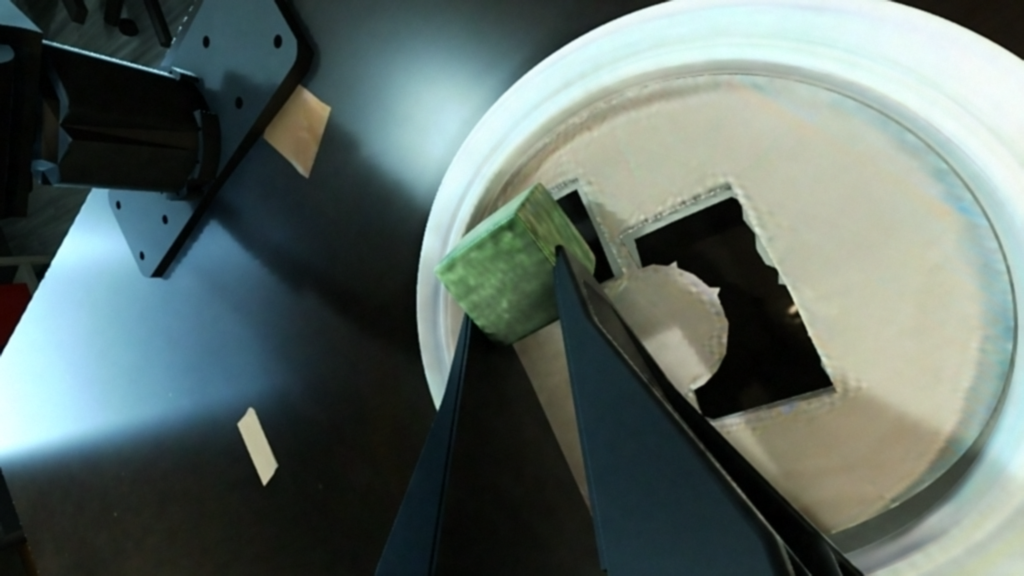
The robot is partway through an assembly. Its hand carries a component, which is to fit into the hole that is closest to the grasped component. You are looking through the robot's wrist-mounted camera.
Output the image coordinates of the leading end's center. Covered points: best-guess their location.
[531, 244]
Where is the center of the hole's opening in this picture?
[550, 251]
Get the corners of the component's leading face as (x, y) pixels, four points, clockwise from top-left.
[467, 232], [540, 178], [598, 258], [522, 302]
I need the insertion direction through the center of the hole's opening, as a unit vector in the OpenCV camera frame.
[0.45, -0.12, 0.88]
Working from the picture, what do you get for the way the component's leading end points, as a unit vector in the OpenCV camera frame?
[0.25, -0.46, 0.85]
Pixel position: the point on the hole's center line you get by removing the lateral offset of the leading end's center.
[539, 252]
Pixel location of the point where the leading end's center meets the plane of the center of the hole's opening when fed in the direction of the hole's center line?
[542, 243]
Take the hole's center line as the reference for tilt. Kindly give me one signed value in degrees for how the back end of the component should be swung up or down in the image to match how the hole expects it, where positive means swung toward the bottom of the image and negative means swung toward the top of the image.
-21°
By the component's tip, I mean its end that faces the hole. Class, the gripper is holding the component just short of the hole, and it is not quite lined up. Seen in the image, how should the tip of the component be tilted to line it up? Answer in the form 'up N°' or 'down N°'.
down 21°
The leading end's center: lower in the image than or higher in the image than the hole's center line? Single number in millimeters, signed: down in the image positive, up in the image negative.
-3
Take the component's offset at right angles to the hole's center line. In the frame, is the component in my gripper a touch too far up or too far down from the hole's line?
up
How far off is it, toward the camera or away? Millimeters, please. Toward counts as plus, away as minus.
-2 mm
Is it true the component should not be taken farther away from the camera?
Yes
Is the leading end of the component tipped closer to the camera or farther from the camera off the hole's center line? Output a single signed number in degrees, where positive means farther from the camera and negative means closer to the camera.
9
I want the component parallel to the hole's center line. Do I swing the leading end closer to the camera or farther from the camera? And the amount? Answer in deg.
closer, 9°
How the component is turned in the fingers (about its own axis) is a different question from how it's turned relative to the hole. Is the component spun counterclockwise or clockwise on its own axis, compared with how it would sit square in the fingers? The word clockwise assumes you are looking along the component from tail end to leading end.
clockwise
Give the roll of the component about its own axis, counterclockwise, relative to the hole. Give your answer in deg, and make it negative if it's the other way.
4
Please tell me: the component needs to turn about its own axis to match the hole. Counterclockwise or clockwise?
clockwise
